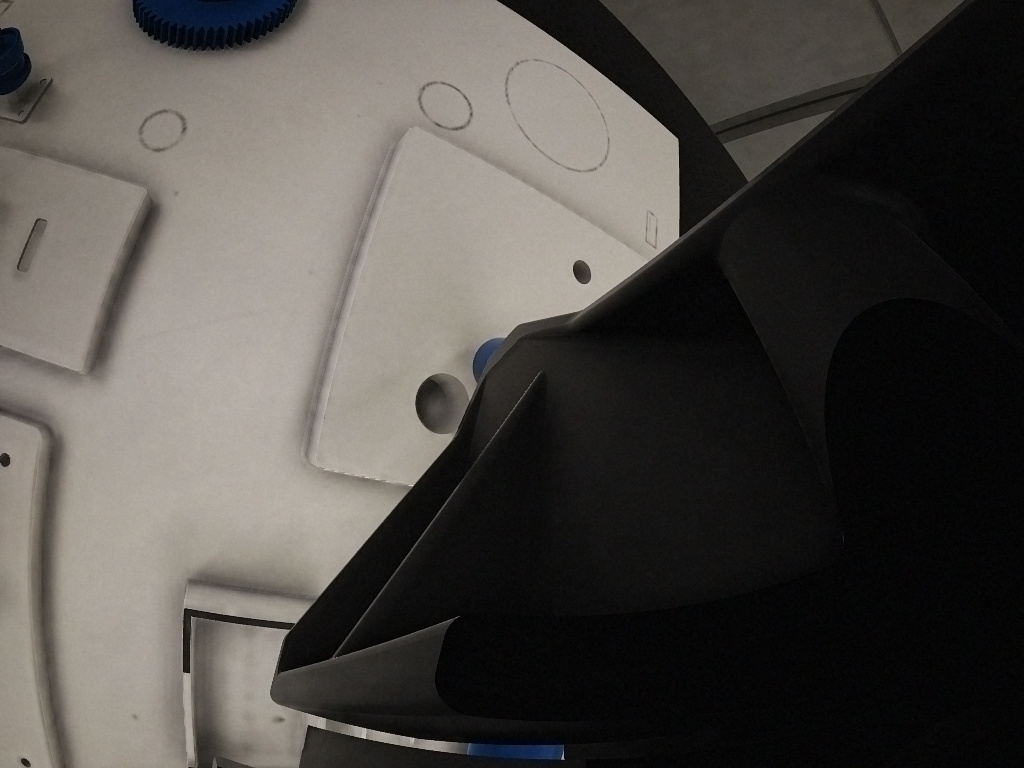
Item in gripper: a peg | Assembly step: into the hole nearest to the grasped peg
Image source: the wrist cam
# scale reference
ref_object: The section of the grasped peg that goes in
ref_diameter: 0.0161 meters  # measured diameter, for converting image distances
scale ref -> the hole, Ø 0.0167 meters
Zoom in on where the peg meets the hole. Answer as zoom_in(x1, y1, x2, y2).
zoom_in(390, 270, 600, 480)
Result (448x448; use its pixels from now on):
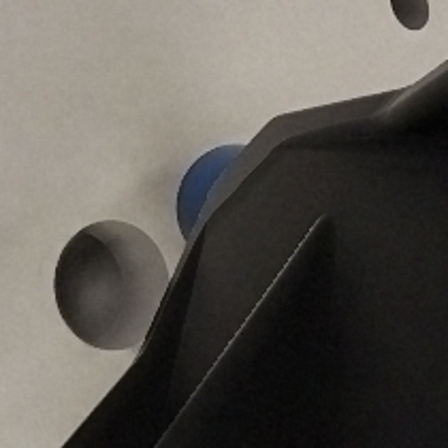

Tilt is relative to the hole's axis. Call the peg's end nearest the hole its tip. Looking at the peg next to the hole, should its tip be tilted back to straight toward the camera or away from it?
Its tip should be tilted back toward the camera.

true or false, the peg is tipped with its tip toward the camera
false

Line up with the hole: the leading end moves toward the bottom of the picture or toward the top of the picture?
down

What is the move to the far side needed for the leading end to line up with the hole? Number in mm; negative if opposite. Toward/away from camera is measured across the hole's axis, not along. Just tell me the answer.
-13

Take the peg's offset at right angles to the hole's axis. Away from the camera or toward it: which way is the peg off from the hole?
away
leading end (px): [235, 206]
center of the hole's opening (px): [114, 284]
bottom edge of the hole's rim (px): [123, 349]
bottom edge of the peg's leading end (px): [241, 267]
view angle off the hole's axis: 27 deg
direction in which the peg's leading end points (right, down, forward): [-0.34, -0.11, 0.93]
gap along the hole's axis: 11 mm
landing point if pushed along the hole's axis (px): [192, 214]
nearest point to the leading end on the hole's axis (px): [154, 281]
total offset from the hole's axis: 15 mm
